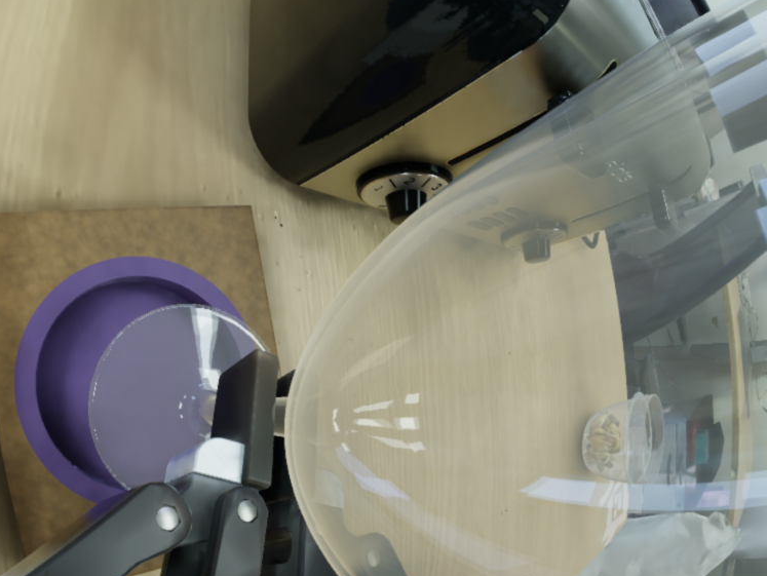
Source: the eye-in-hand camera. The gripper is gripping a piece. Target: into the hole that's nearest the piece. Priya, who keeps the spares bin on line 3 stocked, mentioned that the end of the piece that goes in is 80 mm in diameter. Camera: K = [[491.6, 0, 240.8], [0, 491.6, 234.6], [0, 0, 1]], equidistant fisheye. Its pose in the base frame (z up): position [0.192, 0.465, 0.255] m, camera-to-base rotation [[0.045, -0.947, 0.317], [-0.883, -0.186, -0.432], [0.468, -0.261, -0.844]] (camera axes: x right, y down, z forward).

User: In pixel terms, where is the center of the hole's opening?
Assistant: (146, 384)

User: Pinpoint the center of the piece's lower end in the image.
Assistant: (193, 408)

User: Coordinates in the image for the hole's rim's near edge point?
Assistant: (36, 367)

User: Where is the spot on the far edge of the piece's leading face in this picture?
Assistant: (283, 414)

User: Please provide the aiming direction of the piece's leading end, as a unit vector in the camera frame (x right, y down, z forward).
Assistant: [-0.46, 0.27, 0.85]

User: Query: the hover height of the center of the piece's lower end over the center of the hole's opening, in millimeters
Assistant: 7.4 mm

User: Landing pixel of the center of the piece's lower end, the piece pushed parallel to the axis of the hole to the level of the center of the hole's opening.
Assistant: (186, 407)

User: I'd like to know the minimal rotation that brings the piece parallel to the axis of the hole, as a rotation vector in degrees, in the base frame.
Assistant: [1, -1, 0]

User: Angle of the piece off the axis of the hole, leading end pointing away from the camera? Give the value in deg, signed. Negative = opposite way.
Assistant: 1

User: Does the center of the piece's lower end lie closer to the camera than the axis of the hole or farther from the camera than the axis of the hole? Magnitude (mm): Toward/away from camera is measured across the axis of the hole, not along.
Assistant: farther, 17.0 mm

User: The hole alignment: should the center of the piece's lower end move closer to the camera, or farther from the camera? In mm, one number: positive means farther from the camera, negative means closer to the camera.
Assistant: -17.0

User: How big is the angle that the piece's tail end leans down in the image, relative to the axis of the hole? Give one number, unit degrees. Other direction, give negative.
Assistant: -1

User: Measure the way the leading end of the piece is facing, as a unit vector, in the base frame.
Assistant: [-0.01, -0.01, -1.00]

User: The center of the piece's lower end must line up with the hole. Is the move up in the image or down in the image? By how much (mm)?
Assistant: up, 7.1 mm

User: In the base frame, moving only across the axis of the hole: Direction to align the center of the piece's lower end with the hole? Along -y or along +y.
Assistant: +y
